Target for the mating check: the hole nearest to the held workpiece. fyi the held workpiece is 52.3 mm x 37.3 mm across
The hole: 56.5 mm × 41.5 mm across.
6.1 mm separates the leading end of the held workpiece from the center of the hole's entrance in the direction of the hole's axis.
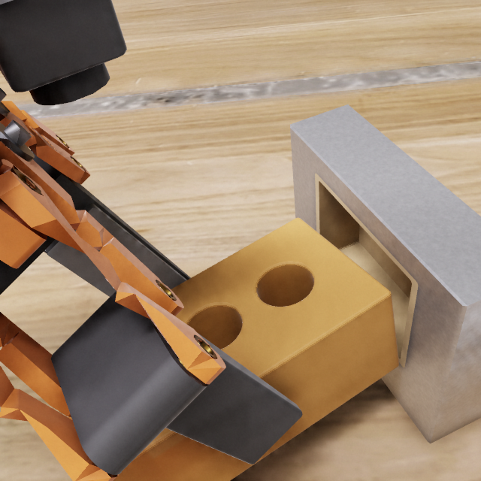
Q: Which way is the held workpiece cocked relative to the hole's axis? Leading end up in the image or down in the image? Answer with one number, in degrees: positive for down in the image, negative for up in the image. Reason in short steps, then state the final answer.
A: Leading end at (347, 287)
30 mm back along its center line: (278, 331)
If it were straight, that would be at (272, 320)
The difference has a component of 12.4 px down in the image
At about 2.93 px/mm, that's 12.4 / 2.93 = 4.2 mm
Its back end leans asin(4.2 / 30) = 8° that way, so its leading end points up in the image
So: -8
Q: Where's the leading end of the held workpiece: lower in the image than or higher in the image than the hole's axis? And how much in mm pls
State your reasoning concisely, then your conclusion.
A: Leading end at (347, 287), hole at (358, 267)
Gap along the axis ≈ 6.1 mm
Pushed straight in, it lands at (362, 281)
Its miss has a component of 14.1 px down in the image
Scale that way ≈ 2.81 px/mm
Offset = 14.1 / 2.81 = 5.0 mm
So: lower, 5.0 mm
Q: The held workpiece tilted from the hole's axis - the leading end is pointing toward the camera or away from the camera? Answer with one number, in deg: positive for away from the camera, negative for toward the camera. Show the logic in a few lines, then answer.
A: If it were straight, the held workpiece would be seen about 70° from end-on
It's seen about 70° from end-on
Its back end leans 70 - 70 = 0°
So: 0
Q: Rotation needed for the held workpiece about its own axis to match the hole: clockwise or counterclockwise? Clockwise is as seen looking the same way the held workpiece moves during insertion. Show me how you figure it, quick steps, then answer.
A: Across its leading end, its midline runs from (306, 251) to (397, 331)
Matched to the hole, that would run from (305, 246) to (397, 337)
So it's rolled about 7° counterclockwise
So: clockwise
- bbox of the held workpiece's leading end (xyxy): [298, 215, 401, 365]
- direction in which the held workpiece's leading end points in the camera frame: [0.85, -0.48, 0.23]
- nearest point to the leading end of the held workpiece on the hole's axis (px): (343, 274)
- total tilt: 8°
